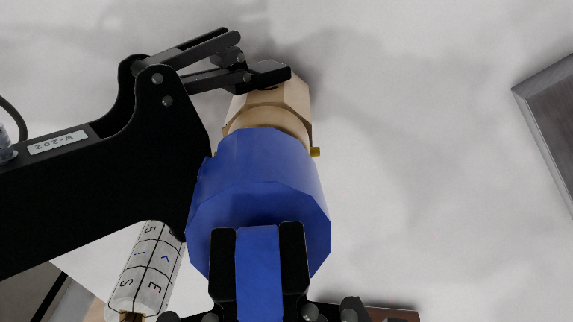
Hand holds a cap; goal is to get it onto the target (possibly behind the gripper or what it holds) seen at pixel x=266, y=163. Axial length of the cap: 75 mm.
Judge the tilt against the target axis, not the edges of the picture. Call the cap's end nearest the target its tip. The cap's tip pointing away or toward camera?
away
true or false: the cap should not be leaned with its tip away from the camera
true
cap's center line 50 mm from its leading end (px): (260, 262)
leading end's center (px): (258, 179)
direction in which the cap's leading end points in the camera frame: [-0.07, -0.48, 0.87]
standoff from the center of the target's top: 10 mm
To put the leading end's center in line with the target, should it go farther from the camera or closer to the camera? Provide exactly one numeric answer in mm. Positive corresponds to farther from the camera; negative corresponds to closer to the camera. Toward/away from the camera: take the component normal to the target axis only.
-2
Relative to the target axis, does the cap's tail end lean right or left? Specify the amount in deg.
right, 4°
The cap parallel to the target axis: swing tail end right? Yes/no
no
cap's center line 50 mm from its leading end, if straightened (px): (247, 266)
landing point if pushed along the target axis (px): (259, 166)
